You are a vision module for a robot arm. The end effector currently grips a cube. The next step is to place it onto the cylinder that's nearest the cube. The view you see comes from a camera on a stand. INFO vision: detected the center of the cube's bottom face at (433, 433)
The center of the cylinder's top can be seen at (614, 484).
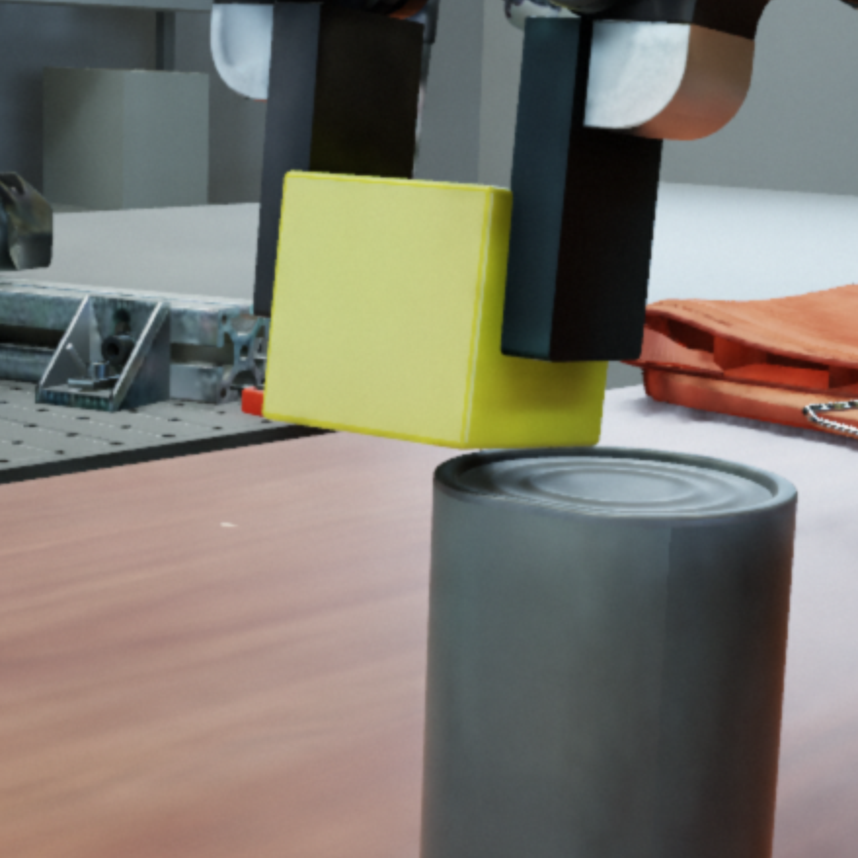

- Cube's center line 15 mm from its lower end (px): (446, 306)
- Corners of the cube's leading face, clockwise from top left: (258, 418), (407, 417), (602, 447), (464, 451)
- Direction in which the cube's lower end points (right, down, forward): [-0.10, 0.99, 0.07]
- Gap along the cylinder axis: 5.2 mm
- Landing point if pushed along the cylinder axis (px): (432, 476)
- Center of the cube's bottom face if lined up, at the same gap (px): (617, 441)
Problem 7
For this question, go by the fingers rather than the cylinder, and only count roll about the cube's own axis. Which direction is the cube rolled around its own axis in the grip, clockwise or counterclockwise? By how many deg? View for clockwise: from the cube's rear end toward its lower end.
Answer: 0°
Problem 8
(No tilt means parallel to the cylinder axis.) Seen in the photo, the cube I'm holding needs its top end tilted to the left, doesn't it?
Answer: Yes
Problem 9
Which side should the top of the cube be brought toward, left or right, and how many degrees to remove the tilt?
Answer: Left, 3°
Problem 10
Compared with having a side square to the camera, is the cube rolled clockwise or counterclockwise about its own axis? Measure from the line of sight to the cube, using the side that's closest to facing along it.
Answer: Clockwise
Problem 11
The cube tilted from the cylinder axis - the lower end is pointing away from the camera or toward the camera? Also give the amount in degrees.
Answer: 6° toward
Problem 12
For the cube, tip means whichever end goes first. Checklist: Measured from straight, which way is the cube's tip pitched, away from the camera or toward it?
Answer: The tip is pitched 6° toward the camera.
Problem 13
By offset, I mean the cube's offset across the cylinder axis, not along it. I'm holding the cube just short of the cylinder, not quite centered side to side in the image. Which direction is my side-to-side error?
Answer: Leftward.
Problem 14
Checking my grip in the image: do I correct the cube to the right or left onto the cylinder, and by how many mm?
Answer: Right, 21.7 mm
